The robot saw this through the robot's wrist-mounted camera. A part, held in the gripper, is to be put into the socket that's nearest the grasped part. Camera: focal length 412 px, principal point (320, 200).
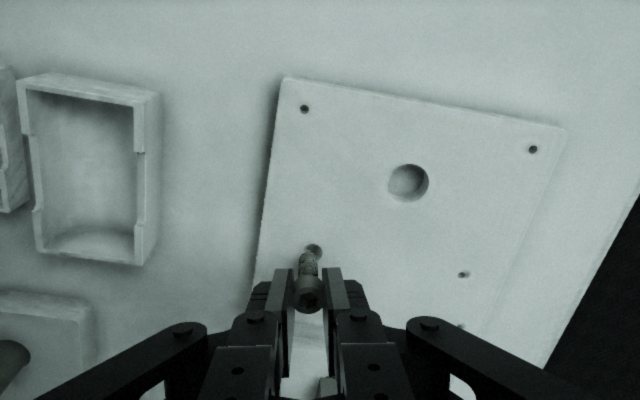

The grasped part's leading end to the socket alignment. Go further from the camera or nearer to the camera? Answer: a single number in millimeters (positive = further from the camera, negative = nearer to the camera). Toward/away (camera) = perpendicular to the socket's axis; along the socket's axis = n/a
-1.8
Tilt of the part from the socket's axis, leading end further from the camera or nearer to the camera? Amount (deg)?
Further, 1°
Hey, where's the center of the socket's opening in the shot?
(312, 253)
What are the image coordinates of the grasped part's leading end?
(308, 260)
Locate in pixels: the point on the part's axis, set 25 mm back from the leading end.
(308, 296)
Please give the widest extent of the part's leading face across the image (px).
19 px
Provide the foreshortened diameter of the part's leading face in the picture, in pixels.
16 px
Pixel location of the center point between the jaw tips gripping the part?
(308, 299)
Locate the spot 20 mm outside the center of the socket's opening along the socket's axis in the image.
(312, 281)
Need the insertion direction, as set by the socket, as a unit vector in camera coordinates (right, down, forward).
[-0.03, -0.42, 0.91]
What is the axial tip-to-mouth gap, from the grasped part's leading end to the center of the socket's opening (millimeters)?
2.6 mm
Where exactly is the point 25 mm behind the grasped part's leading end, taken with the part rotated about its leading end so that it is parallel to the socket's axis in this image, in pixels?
(308, 297)
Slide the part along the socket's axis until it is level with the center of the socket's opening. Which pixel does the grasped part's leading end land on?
(308, 256)
